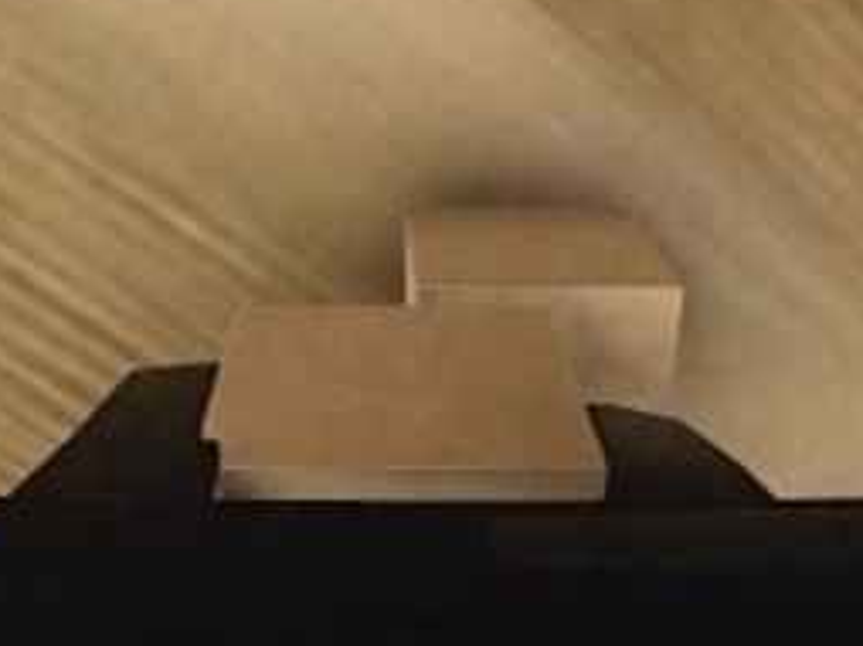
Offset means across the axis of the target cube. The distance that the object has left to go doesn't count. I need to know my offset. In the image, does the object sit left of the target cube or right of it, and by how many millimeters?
Left of it, 16.1 mm
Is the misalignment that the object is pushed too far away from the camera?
No
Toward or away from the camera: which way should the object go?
Away from the camera
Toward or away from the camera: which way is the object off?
Toward the camera
